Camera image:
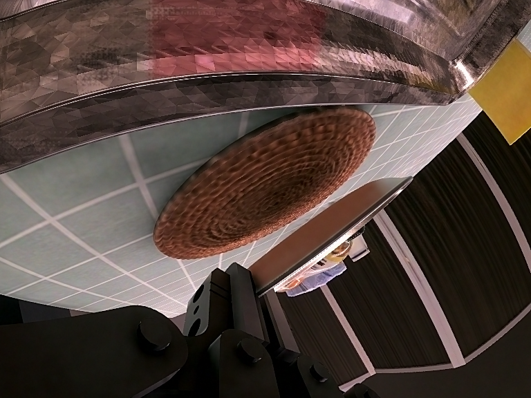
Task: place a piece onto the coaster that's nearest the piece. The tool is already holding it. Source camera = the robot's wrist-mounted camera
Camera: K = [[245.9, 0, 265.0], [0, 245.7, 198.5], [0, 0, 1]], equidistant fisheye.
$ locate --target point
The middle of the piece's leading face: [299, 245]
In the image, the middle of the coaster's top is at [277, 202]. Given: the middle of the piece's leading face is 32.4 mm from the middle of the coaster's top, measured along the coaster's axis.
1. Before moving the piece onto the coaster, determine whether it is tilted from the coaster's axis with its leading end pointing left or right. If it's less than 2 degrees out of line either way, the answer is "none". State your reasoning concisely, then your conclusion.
Leading end at [299, 245]
10 mm back along its center line: [310, 260]
If it were straight, that would be at [308, 261]
The difference has a component of 2.1 px right
At about 1.82 px/mm, that's 2.1 / 1.82 = 1.2 mm
Its rear end leans asin(1.2 / 10) = 7° that way, so its leading end points left
Final answer: Left

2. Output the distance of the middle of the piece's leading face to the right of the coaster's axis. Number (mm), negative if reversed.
-1.9

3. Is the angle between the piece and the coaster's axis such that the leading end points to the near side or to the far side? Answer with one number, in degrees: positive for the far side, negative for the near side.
1

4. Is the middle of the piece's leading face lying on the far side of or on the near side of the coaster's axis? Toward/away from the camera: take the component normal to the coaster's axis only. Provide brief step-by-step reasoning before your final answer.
Leading end at [299, 245], coaster at [277, 202]
Gap along the axis ≈ 32.4 mm
Pushed straight on, it lands at [271, 198]
Its miss has a component of 6.9 px to the near side
Scale that way ≈ 0.49 px/mm
Offset = 6.9 / 0.49 = 14.1 mm
Final answer: Near side

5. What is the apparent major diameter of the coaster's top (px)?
250

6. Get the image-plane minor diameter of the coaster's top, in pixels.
89

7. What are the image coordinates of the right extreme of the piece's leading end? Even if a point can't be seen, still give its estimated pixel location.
[372, 187]

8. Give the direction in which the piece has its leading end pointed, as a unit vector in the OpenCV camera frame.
[-0.57, -0.75, 0.34]

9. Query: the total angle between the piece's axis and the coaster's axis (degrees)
7
